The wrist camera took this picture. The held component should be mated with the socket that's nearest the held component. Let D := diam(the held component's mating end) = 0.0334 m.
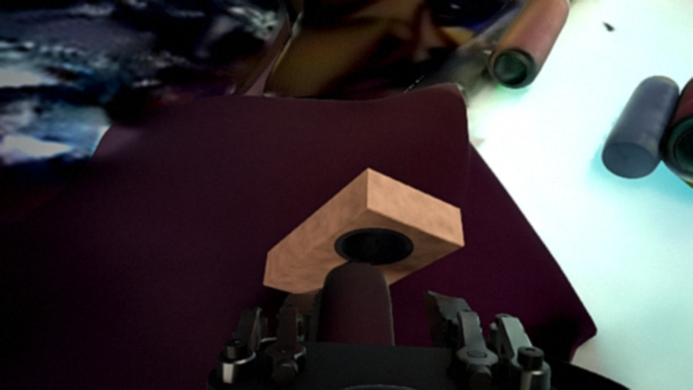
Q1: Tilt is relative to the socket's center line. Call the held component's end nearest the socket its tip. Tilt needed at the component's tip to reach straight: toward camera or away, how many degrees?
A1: Toward, 18°

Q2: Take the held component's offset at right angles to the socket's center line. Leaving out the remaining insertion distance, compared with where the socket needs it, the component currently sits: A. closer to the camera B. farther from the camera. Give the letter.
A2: B

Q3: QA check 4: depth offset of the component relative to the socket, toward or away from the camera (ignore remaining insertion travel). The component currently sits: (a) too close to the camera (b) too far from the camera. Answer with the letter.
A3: b

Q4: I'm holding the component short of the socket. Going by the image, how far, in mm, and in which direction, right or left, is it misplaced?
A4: 8.6 mm, left

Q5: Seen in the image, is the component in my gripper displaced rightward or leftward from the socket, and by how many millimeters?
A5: Leftward, 8.6 mm
